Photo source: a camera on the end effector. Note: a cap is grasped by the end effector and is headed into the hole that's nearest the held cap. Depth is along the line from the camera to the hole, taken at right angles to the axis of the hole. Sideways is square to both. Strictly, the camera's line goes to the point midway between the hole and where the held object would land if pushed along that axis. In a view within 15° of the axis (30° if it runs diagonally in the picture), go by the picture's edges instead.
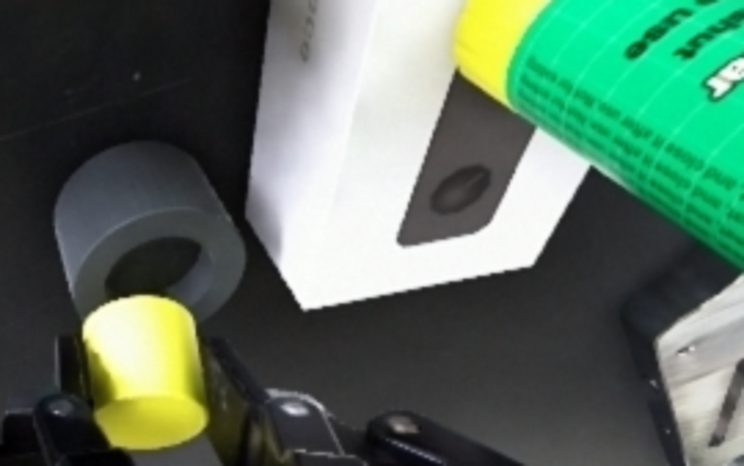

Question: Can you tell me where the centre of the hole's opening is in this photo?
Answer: x=159, y=281
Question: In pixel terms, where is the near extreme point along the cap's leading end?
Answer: x=123, y=298
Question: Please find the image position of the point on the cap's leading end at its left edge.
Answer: x=85, y=340
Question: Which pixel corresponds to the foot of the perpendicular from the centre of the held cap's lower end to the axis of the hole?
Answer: x=169, y=307
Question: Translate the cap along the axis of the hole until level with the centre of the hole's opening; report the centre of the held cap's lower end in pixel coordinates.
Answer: x=128, y=304
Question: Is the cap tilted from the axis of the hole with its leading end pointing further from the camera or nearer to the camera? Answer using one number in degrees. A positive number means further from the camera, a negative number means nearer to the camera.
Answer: -4
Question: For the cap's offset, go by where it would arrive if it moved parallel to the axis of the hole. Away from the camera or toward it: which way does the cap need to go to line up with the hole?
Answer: toward
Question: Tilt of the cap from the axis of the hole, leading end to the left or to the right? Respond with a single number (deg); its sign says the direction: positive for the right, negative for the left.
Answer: 10
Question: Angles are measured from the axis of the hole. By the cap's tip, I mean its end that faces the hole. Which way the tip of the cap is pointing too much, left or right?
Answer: It points too much to the right.
